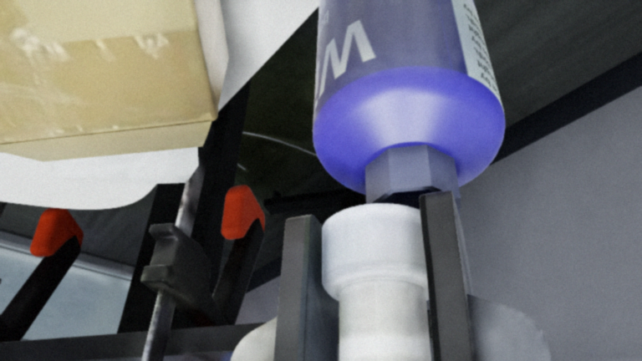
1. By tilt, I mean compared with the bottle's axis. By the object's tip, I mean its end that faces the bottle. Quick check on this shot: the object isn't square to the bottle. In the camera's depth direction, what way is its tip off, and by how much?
Toward the camera, 2°
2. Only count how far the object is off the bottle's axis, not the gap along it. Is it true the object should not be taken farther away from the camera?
Yes
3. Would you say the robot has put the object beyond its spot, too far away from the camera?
Yes
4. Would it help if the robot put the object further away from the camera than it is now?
No
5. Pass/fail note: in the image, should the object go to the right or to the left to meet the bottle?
To the right
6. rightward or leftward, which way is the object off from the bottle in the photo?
leftward
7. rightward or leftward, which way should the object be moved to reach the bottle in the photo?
rightward
